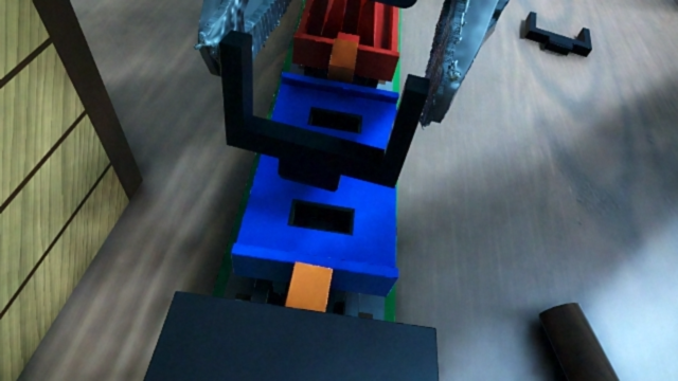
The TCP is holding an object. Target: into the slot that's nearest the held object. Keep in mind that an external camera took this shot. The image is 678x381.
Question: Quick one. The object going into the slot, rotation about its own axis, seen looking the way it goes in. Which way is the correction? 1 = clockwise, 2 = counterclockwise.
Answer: 2
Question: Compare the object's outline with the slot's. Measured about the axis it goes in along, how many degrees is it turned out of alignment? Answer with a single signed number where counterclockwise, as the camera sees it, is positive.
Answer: -8 degrees
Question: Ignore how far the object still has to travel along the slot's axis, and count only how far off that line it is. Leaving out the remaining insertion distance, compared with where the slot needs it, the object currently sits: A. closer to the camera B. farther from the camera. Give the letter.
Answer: B
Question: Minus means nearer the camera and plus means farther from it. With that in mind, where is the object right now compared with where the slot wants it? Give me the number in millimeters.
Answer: +1.1 mm
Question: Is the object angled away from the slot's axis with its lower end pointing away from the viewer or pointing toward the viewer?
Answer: toward
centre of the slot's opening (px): (322, 216)
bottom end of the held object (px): (310, 179)
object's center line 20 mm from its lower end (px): (316, 131)
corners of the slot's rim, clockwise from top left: (295, 201), (352, 210), (350, 232), (290, 223)
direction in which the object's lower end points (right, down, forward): [-0.15, 0.68, 0.72]
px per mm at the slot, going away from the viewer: 2.3
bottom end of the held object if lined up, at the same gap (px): (328, 185)
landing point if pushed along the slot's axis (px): (305, 211)
